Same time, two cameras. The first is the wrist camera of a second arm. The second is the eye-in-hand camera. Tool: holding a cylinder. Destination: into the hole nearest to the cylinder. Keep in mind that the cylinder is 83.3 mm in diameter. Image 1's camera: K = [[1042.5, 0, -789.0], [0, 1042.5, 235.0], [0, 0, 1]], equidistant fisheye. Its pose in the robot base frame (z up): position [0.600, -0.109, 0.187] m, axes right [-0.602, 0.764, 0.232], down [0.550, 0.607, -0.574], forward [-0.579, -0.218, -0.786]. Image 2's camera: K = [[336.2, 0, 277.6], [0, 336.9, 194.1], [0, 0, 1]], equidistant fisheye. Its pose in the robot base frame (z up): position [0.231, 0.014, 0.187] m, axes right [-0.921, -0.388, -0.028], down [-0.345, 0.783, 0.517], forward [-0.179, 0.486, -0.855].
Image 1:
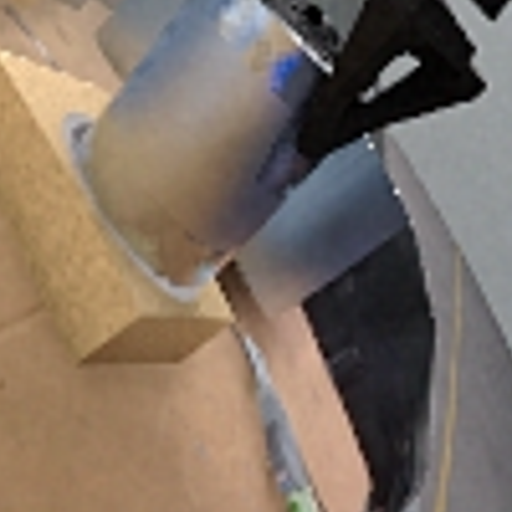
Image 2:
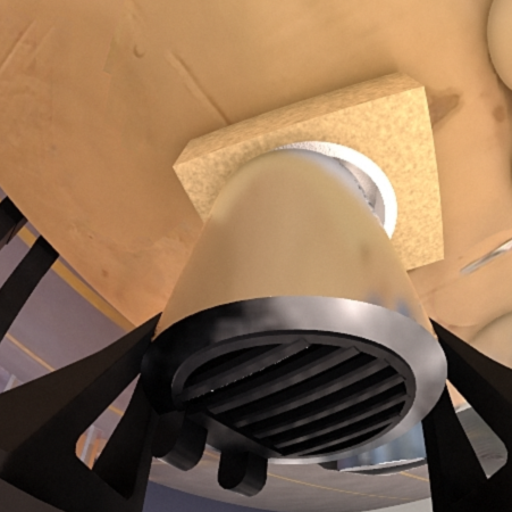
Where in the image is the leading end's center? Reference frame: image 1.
[147, 206]
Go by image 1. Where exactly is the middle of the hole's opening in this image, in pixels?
[134, 202]
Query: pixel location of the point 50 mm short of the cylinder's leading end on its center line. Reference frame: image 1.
[218, 124]
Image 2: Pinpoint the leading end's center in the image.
[292, 225]
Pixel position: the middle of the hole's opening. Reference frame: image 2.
[310, 224]
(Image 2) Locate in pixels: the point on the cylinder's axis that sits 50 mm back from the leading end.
[293, 283]
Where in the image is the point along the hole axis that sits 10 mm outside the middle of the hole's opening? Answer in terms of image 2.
[311, 235]
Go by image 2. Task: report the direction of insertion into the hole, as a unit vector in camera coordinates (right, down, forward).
[0.03, -0.52, 0.86]
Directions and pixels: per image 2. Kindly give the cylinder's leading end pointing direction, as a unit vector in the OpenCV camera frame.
[0.03, -0.38, 0.92]
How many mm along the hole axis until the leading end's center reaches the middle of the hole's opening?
7.2 mm
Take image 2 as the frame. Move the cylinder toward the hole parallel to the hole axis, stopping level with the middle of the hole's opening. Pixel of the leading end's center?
[292, 217]
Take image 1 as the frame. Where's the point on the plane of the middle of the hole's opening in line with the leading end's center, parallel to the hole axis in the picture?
[136, 216]
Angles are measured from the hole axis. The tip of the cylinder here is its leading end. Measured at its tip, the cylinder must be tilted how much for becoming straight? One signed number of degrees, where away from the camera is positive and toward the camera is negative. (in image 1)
-7°
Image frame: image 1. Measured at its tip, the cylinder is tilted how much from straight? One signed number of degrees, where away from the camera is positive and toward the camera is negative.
+7°
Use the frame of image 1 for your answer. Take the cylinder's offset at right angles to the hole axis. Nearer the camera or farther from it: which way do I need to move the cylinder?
Farther from it.
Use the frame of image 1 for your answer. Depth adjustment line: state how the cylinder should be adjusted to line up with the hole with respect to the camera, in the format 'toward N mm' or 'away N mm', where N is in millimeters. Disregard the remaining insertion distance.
away 10.2 mm
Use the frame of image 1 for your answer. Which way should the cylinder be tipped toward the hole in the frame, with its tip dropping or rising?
rising
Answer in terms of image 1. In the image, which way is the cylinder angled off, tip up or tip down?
Tip down
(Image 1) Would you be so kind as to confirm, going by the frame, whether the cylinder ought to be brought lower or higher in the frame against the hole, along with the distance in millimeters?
Higher, 4.9 mm
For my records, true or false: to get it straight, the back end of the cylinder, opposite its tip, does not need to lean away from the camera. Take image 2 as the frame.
False
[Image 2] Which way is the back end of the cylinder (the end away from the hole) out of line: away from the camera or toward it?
Toward it
